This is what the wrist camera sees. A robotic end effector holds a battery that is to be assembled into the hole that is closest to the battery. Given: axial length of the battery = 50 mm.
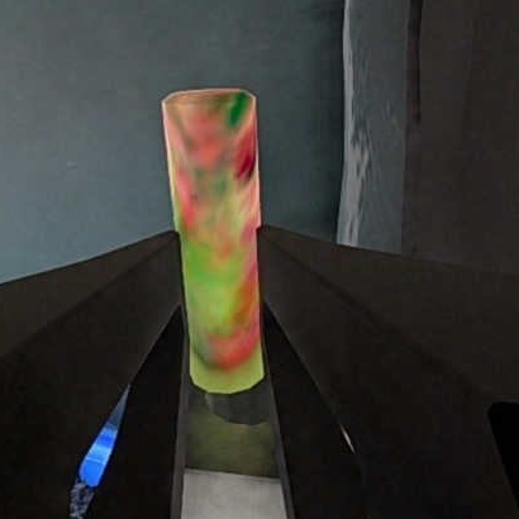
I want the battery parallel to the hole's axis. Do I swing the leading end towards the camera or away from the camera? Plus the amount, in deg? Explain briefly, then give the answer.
Leading end at (228, 373)
50 mm back along its center line: (208, 92)
If it were straight, that would be at (208, 94)
The difference has a component of 2.4 px away from the camera
At about 0.96 px/mm, that's 2.4 / 0.96 = 2.5 mm
Its tail end leans asin(2.5 / 50) = 3° that way, so its leading end points towards the camera
=> Away, 3 degrees

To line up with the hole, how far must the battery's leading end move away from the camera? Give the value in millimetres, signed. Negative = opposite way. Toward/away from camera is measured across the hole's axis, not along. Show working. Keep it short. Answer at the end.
Leading end at (228, 373), hole at (249, 392)
Gap along the axis ≈ 3.3 mm
Pushed straight in, it lands at (229, 387)
Its miss has a component of 5.9 px away from the camera
Scale that way ≈ 3.68 px/mm
Offset = 5.9 / 3.68 = 1.6 mm
=> -1.6

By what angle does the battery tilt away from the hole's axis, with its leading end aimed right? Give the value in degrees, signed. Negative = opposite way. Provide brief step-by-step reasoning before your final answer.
Leading end at (228, 373)
50 mm back along its center line: (208, 92)
If it were straight, that would be at (208, 94)
The difference has a component of 0.0 px left
At about 6.84 px/mm, that's 0.0 / 6.84 = 0.0 mm
Its tail end leans asin(0.0 / 50) = 0° that way
=> 0
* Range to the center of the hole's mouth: 9.7 cm
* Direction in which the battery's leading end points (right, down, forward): [0.04, 0.94, 0.35]
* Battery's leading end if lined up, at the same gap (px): (248, 377)
